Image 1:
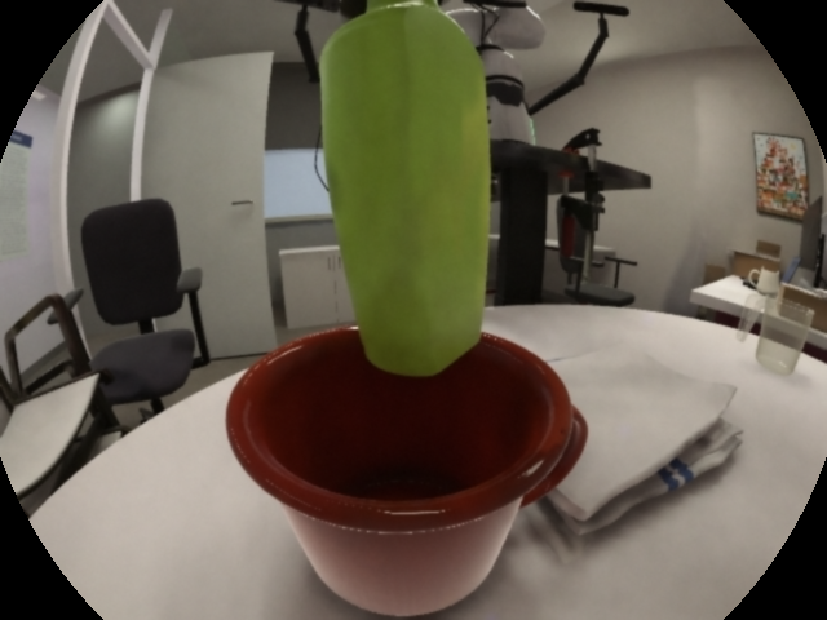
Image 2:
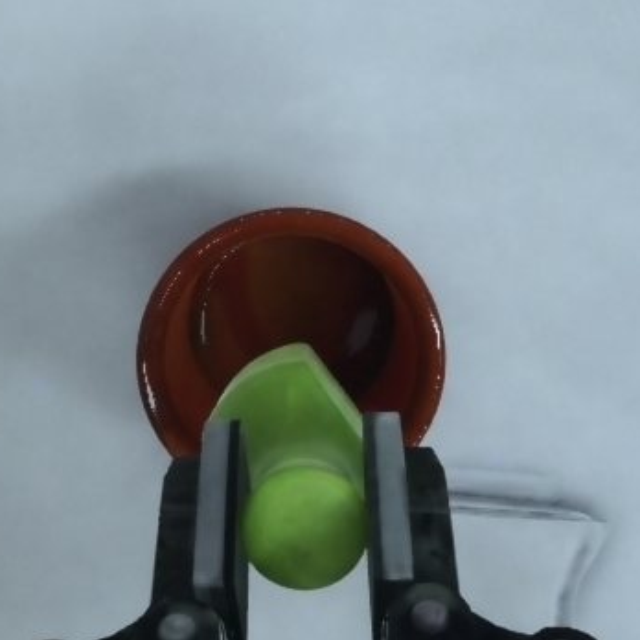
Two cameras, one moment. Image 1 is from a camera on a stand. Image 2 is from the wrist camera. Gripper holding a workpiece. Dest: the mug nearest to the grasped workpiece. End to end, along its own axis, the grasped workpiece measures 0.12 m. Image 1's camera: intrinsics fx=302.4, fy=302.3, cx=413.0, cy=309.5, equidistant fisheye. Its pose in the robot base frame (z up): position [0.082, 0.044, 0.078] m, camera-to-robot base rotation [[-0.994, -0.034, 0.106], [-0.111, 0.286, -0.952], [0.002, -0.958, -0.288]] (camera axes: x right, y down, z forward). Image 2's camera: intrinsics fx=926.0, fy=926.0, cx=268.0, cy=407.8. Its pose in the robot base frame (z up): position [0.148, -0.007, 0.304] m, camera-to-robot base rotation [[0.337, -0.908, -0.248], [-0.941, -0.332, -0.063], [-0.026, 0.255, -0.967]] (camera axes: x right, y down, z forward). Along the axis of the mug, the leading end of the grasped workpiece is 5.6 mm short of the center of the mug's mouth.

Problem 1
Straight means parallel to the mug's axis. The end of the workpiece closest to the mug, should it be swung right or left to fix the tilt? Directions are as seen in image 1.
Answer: It should be swung left.

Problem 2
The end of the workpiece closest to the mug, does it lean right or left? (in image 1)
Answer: It leans right.

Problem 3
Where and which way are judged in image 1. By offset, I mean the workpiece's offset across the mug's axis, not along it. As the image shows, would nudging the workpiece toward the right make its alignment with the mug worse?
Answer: Yes

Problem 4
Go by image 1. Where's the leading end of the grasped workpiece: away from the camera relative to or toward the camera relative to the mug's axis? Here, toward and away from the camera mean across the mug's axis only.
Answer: Away

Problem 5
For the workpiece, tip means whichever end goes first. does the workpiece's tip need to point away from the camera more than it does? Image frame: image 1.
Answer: no
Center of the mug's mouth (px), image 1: x=397, y=375
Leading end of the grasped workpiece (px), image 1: x=425, y=347
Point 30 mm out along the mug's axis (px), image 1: x=396, y=262
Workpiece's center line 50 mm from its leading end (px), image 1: x=413, y=158
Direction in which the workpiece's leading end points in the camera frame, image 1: [0.07, 0.95, 0.31]
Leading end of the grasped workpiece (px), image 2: x=302, y=400
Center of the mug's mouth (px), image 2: x=289, y=367
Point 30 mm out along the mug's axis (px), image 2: x=289, y=391
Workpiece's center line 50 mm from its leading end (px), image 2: x=302, y=436
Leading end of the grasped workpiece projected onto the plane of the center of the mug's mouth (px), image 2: x=302, y=395
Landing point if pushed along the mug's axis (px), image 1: x=425, y=365
